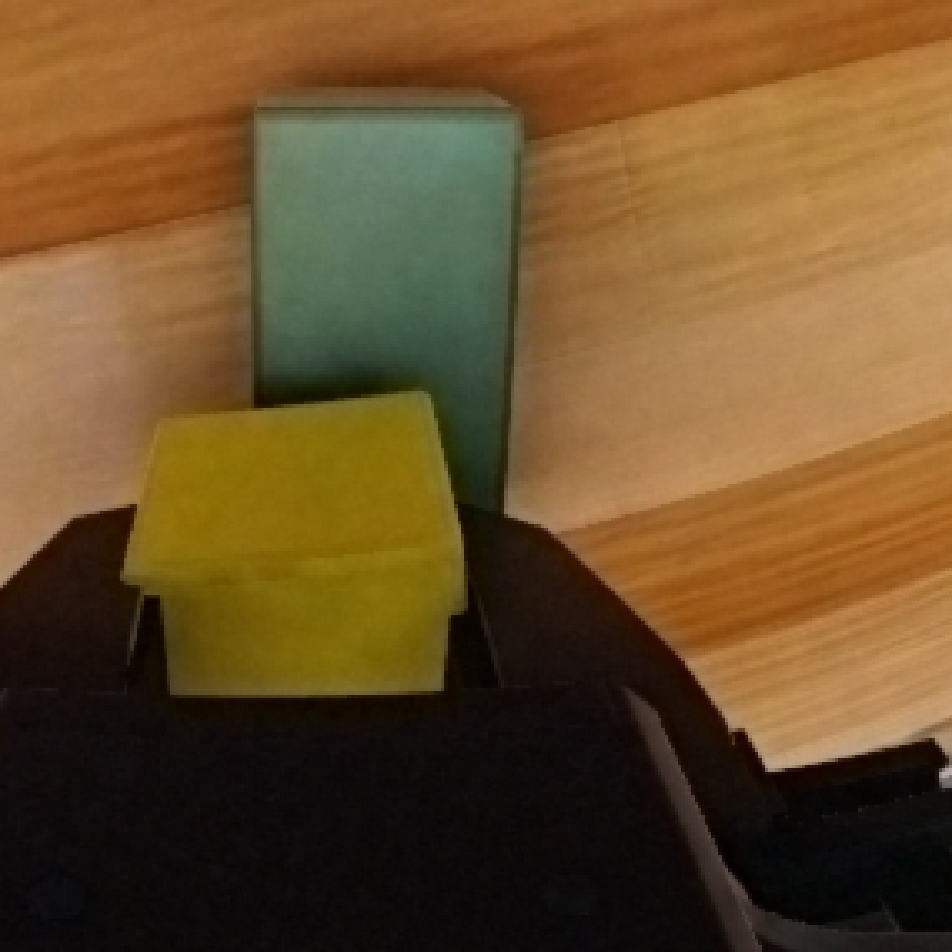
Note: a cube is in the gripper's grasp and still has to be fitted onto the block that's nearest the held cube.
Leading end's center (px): x=308, y=513
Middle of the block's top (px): x=384, y=380
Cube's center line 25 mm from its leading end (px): x=310, y=663
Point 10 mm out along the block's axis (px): x=390, y=413
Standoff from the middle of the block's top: 4.3 mm
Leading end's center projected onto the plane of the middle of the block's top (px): x=308, y=497
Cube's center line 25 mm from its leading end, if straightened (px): x=306, y=634
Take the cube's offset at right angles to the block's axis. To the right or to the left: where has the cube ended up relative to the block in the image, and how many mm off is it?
To the left, 9.4 mm
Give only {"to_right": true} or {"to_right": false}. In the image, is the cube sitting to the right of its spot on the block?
{"to_right": false}
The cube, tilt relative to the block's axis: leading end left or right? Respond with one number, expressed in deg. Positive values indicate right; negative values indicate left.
0
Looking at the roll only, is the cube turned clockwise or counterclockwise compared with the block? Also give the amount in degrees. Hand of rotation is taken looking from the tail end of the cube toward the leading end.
Counterclockwise, 7 deg
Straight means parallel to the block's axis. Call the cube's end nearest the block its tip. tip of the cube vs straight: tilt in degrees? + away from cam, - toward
-8°
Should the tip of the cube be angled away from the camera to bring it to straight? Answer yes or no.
yes
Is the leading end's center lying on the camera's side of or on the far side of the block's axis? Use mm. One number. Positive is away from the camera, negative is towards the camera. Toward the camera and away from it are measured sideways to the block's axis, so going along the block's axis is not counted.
+13.8
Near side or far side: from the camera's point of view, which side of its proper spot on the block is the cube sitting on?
Far side
